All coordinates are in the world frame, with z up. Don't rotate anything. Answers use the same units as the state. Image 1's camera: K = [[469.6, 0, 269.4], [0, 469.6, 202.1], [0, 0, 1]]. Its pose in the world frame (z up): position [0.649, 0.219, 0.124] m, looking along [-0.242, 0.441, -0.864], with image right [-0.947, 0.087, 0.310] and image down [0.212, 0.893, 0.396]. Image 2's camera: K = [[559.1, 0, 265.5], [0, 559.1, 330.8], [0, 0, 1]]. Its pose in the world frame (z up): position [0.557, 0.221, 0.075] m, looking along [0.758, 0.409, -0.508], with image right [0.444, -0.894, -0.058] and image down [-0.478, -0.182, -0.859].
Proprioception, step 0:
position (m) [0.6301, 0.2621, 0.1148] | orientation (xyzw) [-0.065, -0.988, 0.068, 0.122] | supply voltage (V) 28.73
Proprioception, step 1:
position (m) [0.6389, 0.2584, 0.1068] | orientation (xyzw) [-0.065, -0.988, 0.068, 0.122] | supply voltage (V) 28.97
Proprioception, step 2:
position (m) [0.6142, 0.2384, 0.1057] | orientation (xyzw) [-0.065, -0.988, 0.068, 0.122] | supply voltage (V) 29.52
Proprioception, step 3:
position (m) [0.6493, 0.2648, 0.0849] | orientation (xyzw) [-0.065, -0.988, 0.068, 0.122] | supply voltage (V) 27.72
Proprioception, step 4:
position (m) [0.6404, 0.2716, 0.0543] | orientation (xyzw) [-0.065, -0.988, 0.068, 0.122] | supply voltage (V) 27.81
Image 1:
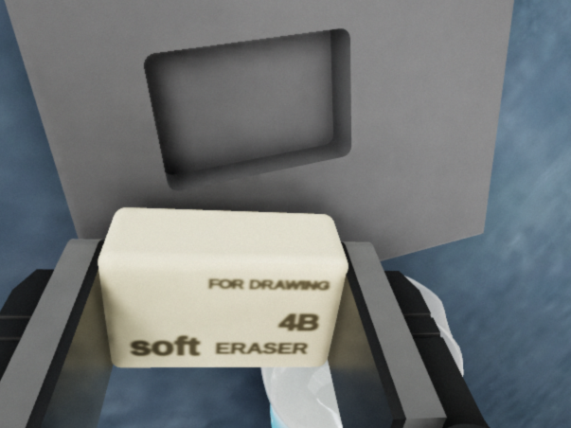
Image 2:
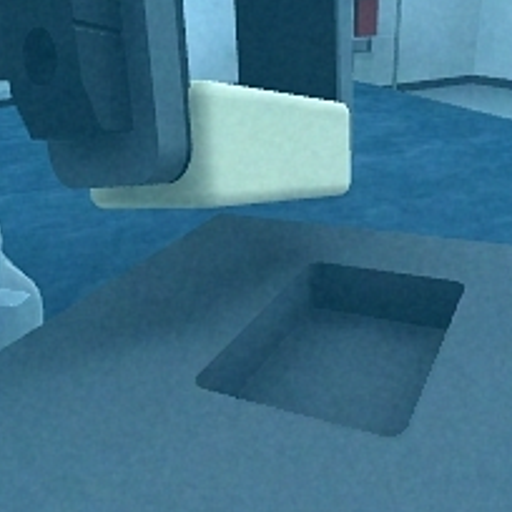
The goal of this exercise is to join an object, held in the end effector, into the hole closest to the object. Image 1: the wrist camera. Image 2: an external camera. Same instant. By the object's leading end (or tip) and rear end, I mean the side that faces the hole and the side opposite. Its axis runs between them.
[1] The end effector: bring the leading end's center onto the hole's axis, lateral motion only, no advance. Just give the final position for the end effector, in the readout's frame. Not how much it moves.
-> [0.6269, 0.2463, 0.0543]
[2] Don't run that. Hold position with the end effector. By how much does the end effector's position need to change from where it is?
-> [0.0000, 0.0000, 0.0000]
